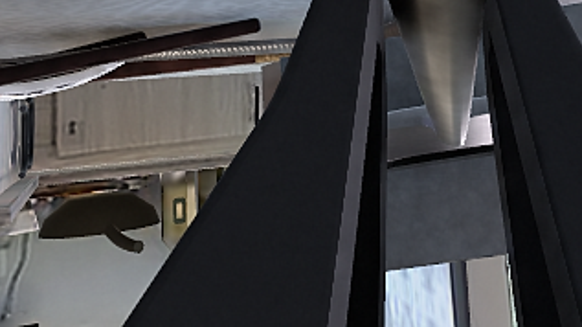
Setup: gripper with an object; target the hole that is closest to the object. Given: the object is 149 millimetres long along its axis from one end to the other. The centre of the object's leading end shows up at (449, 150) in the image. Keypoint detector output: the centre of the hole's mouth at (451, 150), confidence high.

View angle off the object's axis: 8 degrees
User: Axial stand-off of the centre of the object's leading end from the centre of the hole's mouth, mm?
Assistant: Unclear when looking along the axis: roughly 0 to 12 mm. A look from the side would settle it.
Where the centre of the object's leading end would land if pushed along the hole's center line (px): (454, 148)
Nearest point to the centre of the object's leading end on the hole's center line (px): (446, 152)
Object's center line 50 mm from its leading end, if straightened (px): (400, 171)
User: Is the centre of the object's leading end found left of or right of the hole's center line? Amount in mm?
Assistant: Right, 0.8 mm
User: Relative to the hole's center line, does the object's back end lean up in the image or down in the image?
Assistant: Up
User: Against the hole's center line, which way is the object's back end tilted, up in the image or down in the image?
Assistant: Up
